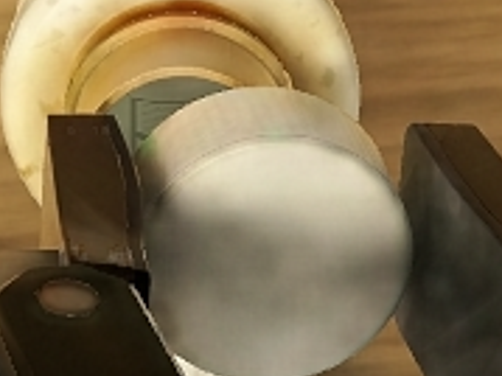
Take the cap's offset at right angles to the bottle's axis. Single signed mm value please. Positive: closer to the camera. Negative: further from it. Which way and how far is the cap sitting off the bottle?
-3
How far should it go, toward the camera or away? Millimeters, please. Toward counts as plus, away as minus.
+3 mm
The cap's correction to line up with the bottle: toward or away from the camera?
Toward
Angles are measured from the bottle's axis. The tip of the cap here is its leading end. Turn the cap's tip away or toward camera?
away
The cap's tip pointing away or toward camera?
toward
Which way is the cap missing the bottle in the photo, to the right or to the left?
It's missing it to the right.
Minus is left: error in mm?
6 mm
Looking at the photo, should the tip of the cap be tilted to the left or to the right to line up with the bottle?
To the right.
